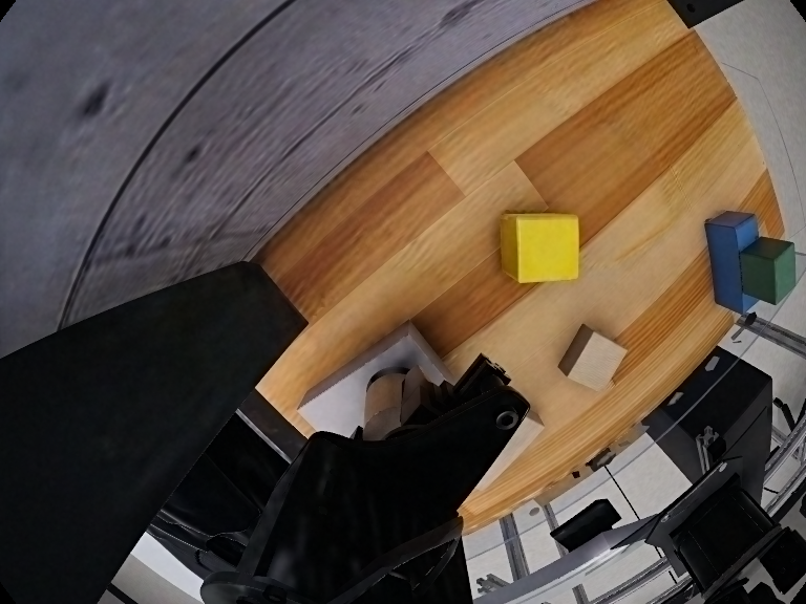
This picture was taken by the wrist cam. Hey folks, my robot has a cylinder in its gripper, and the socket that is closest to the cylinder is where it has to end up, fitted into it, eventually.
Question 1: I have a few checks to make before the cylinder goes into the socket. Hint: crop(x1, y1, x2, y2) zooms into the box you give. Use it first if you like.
crop(350, 350, 460, 460)
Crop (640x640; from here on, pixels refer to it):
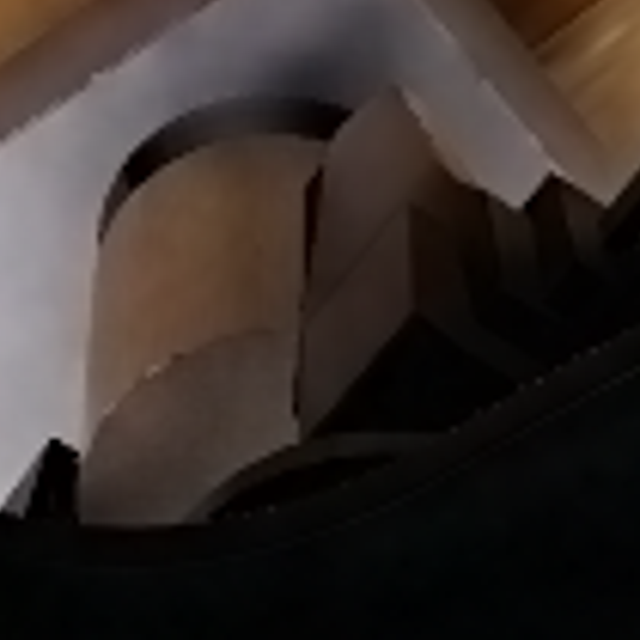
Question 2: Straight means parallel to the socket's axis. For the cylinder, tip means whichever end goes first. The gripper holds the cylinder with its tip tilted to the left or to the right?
The tip is tilted to the left.
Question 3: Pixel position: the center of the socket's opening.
(273, 251)
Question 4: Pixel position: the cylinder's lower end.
(269, 290)
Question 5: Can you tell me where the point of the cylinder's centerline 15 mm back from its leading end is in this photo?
(277, 387)
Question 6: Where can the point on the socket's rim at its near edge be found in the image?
(285, 95)
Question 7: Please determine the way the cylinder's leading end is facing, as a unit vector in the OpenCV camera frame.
[-0.06, -0.24, 0.97]
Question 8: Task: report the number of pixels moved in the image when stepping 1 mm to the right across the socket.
11.7
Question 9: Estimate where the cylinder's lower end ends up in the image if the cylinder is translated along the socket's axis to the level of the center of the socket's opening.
(272, 255)
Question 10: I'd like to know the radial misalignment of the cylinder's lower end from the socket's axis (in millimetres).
0.4 mm
